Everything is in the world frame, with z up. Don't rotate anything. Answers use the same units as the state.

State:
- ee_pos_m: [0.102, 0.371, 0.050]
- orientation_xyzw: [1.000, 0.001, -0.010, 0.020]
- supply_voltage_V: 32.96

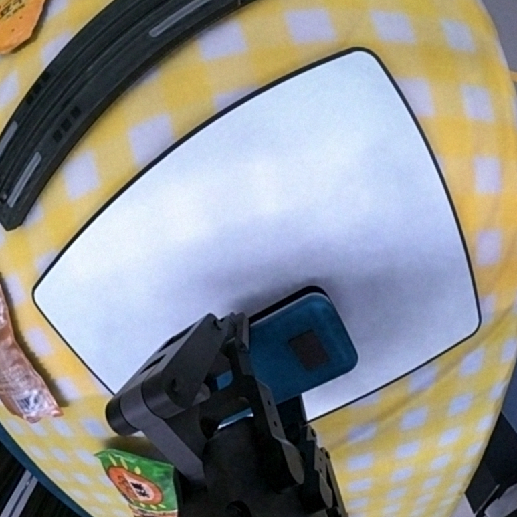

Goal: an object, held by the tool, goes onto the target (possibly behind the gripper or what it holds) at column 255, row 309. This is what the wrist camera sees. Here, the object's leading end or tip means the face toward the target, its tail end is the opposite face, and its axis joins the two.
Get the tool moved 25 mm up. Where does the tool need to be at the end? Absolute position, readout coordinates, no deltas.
[0.102, 0.371, 0.075]

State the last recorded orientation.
[1.000, 0.001, -0.010, 0.020]
